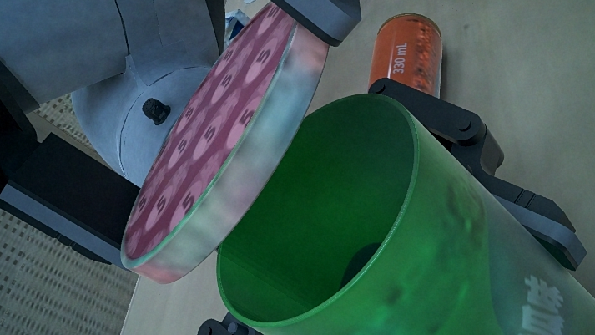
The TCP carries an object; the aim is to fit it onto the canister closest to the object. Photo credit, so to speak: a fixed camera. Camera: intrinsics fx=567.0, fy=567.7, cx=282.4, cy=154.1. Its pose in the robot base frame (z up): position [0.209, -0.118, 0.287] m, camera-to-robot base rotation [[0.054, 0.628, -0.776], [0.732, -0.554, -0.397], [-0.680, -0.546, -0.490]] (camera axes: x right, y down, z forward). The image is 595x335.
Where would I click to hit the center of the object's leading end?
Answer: (232, 141)
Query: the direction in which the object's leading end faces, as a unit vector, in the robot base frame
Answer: [0.10, 0.17, -0.98]
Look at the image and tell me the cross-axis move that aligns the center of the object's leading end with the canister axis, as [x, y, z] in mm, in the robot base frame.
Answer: [0.9, 0.1, 0.0]
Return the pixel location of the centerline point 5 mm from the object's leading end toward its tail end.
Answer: (214, 130)
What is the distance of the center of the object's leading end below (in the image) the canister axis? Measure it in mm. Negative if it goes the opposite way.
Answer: -0.4
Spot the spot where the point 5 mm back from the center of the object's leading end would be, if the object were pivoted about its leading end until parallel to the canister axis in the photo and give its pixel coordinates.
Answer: (216, 129)
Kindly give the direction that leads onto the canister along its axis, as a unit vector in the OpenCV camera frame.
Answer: [0.68, 0.55, 0.49]
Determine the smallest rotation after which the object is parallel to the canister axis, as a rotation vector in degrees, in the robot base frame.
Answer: [-10, 6, 0]
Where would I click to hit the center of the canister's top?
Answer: (304, 198)
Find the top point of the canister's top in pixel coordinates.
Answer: (385, 93)
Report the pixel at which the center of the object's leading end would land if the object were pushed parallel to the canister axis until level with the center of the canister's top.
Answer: (304, 196)
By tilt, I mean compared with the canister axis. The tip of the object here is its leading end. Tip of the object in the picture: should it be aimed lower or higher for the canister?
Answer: lower
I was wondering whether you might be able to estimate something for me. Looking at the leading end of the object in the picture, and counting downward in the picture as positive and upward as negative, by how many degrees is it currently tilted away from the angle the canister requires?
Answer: -6°
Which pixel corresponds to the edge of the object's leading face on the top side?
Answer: (314, 11)
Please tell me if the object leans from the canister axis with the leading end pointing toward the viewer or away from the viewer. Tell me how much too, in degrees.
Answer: Toward, 10°
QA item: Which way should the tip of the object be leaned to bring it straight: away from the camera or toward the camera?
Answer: The tip should be leaned 10° away from the camera.
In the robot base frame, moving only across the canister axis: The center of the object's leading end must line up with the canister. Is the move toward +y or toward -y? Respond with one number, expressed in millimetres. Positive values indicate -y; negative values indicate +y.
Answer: -0.1
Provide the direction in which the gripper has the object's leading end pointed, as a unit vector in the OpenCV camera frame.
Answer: [0.80, 0.50, 0.33]
